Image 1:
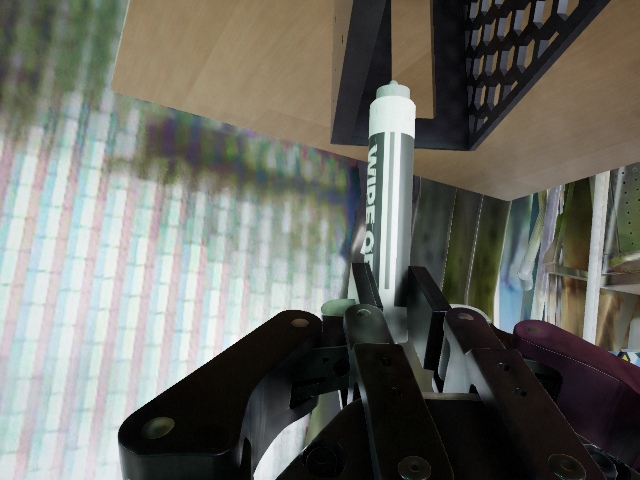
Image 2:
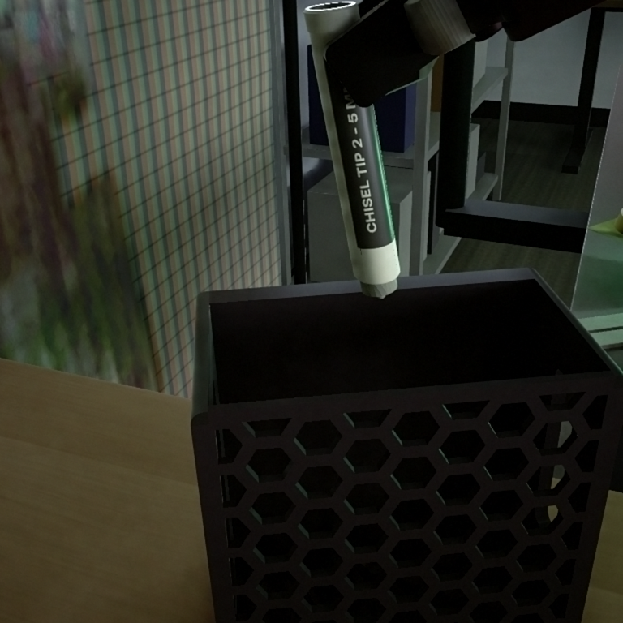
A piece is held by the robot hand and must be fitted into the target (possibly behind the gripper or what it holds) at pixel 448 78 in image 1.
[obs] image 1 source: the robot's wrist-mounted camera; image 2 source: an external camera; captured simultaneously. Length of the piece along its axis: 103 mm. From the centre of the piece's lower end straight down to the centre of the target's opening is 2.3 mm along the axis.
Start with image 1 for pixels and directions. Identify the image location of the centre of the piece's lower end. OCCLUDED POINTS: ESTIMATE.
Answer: (393, 80)

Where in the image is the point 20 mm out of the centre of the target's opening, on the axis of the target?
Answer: (449, 124)

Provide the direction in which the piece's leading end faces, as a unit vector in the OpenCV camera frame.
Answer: [0.05, -1.00, 0.08]

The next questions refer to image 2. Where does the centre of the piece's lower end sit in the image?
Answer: (381, 298)

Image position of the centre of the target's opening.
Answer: (392, 334)

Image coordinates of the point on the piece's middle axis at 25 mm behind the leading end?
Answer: (371, 236)

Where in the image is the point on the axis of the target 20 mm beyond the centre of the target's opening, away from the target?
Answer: (393, 281)

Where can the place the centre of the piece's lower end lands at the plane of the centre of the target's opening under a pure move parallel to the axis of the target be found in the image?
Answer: (381, 303)

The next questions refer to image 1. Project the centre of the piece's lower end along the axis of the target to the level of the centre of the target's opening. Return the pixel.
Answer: (393, 75)

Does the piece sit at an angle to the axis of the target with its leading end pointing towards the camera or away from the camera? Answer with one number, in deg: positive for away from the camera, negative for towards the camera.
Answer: -9

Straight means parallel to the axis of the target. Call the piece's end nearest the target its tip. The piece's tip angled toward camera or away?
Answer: toward

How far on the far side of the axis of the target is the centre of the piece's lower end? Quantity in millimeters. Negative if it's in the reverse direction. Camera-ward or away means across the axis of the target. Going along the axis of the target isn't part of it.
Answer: -6.4

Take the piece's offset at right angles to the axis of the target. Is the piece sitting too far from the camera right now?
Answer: No

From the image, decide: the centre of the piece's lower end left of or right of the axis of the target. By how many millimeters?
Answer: 21.2 mm left

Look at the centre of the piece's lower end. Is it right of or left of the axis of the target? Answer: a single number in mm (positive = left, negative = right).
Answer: 21.2
